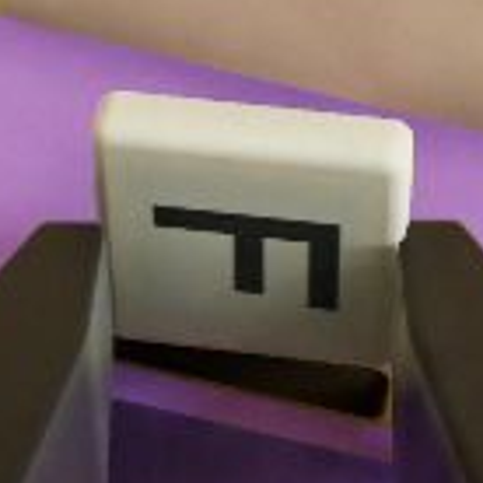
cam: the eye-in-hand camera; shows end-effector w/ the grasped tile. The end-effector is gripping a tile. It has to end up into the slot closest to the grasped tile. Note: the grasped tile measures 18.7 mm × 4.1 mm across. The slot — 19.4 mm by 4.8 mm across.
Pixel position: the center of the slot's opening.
[241, 362]
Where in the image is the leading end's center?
[253, 334]
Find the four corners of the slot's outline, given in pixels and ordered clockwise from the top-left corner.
[102, 304], [391, 372], [384, 422], [88, 352]
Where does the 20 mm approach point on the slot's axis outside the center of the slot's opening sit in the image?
[303, 116]
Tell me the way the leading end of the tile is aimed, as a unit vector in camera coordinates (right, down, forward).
[0.01, 0.65, 0.76]
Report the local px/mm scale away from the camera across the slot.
10.3
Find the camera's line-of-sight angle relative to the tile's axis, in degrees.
41
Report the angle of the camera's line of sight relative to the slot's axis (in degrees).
48
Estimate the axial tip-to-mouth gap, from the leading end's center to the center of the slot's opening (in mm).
3
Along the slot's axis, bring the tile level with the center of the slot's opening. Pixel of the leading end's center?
[244, 367]
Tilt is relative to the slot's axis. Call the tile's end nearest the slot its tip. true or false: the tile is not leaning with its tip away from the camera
false
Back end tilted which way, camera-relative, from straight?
Toward the camera.
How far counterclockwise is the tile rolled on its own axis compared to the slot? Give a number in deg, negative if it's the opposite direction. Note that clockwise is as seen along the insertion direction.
0
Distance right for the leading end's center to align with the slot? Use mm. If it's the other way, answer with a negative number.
0
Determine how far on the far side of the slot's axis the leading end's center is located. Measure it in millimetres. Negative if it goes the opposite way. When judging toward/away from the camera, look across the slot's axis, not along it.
0
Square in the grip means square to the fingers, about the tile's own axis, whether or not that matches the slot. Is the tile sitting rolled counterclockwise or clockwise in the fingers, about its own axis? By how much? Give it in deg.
9° clockwise
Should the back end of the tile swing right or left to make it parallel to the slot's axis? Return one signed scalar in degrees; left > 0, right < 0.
-9
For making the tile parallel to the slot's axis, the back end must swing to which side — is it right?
Yes
